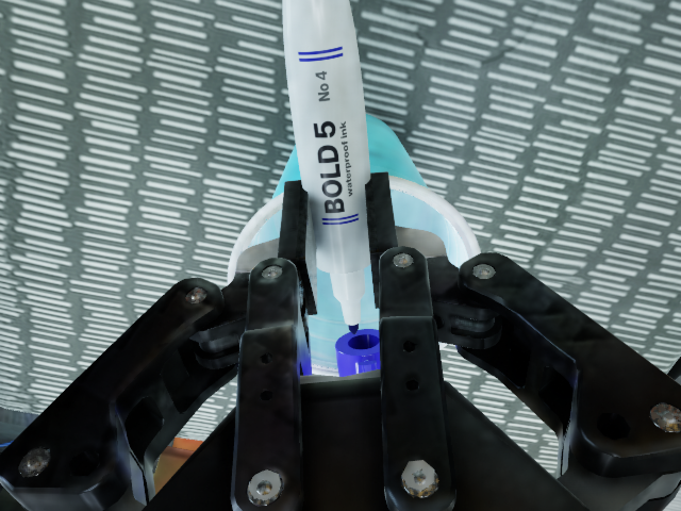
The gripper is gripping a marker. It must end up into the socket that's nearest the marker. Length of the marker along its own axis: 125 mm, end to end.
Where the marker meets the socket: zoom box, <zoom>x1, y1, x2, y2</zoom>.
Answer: <zoom>270, 240, 420, 390</zoom>
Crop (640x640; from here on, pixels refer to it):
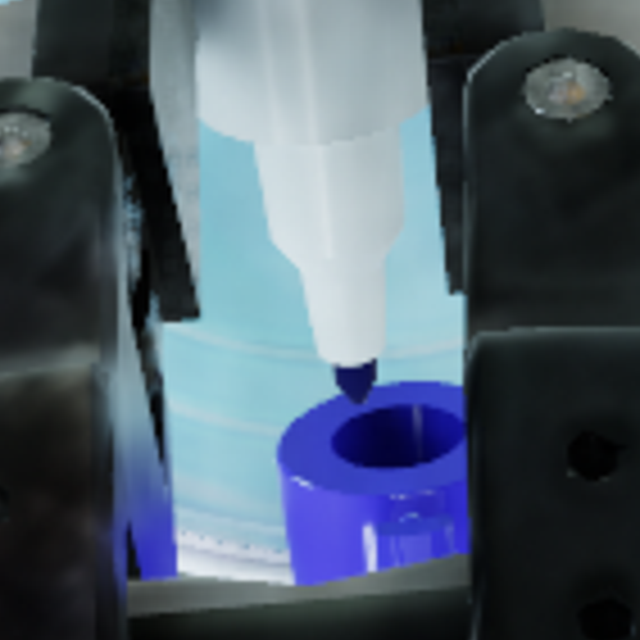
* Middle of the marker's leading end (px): (358, 404)
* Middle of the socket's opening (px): (397, 438)
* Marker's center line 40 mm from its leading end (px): (317, 65)
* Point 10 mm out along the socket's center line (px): (389, 351)
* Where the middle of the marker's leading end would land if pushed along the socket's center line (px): (366, 476)
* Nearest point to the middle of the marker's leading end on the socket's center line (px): (390, 366)
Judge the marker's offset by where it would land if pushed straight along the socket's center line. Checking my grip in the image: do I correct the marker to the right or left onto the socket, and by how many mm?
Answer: Right, 3 mm
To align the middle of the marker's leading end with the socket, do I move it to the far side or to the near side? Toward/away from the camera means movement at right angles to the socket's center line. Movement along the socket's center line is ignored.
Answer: Far side
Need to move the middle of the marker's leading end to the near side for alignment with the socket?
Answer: No
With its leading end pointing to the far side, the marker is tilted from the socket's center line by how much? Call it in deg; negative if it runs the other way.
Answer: 10
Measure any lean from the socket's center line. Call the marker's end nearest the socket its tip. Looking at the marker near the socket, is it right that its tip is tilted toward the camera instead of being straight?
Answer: No
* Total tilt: 10°
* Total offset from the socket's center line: 6 mm
